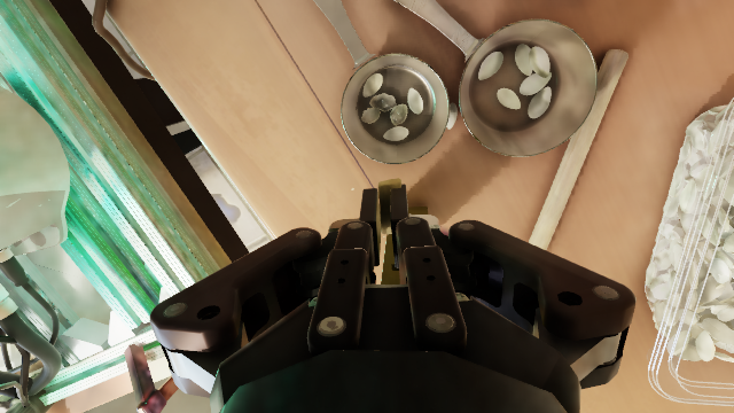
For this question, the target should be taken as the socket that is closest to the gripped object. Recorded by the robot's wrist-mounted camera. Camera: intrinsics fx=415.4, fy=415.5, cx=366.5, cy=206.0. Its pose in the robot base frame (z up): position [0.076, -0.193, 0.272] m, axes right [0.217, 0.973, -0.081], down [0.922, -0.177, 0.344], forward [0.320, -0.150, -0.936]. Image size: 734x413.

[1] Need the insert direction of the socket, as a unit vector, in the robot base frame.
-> [0.99, -0.13, 0.00]
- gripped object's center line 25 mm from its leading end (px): [389, 184]

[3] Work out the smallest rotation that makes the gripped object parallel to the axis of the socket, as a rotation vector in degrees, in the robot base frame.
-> [-1, -4, 2]

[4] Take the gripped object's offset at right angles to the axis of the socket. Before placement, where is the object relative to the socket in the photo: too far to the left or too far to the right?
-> It's too far to the left.

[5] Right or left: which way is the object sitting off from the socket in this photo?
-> left

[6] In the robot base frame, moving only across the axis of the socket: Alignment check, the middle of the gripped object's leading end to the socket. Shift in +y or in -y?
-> +y
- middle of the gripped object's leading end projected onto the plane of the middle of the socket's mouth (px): [393, 268]
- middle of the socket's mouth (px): [403, 267]

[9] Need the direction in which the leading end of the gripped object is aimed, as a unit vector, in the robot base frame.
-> [0.98, -0.17, -0.08]
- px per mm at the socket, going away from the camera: 1.0

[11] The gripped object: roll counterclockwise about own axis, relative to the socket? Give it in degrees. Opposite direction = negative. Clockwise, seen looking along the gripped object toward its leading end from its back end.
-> 2
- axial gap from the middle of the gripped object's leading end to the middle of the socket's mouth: 18.6 mm

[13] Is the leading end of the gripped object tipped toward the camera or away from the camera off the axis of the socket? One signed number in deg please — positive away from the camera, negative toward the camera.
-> 5

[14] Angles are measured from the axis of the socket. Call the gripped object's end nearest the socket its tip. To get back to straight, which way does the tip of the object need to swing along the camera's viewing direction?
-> Toward the camera
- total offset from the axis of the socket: 4.7 mm
